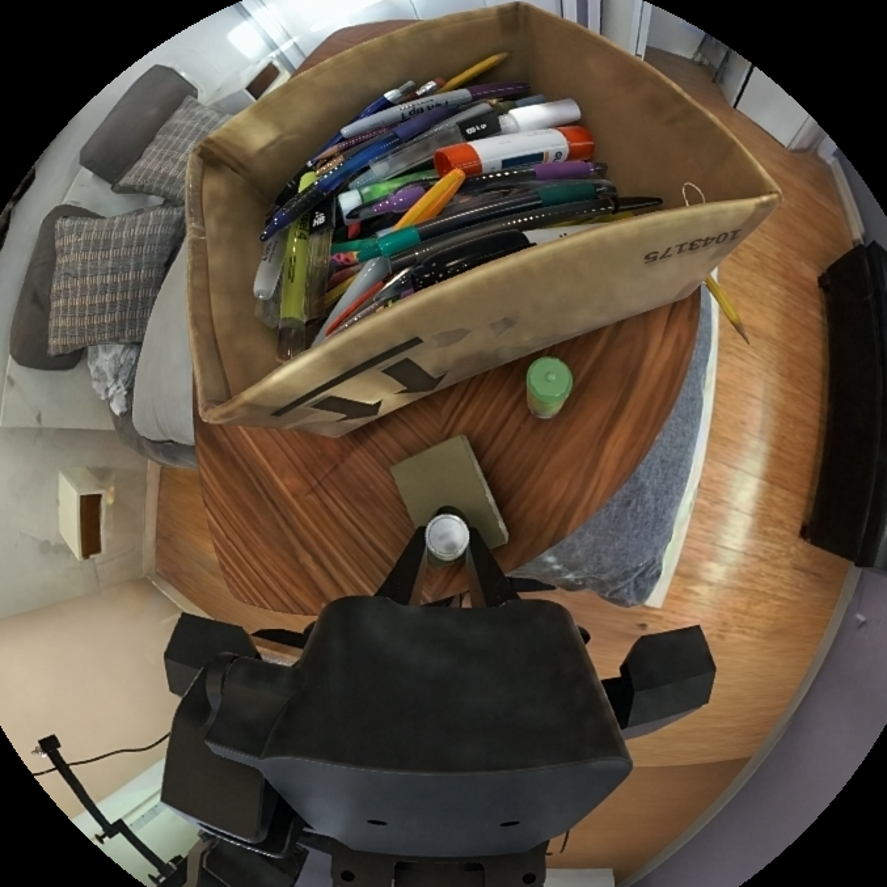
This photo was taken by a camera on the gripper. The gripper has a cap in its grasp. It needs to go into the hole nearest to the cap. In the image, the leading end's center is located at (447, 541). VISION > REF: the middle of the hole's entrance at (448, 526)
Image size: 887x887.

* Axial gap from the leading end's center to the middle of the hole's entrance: 5.6 mm
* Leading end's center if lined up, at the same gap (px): (446, 528)
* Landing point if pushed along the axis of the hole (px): (449, 539)
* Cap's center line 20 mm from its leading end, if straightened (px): (438, 552)
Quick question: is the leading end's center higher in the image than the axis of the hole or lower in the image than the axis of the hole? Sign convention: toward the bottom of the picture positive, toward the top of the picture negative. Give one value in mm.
6.6
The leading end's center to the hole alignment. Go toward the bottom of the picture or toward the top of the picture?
Up
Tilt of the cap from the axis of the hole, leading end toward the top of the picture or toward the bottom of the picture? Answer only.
Down
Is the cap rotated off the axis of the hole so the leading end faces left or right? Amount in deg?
Left, 12°
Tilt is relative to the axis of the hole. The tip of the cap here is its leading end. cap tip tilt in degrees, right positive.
-12
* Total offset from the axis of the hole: 6.6 mm
